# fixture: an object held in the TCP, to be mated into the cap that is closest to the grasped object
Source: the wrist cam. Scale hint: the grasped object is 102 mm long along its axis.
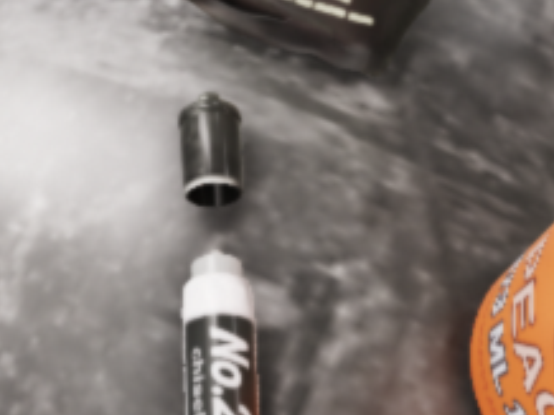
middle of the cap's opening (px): (213,195)
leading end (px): (216,251)
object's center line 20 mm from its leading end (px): (218,323)
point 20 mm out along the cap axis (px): (217,265)
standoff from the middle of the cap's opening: 1.59 cm
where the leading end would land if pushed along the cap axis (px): (213,195)
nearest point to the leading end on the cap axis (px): (216,250)
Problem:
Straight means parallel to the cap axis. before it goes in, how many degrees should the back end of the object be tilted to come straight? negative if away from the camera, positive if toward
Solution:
-7°
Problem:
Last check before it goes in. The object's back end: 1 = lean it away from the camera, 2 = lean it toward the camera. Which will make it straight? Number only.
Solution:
1
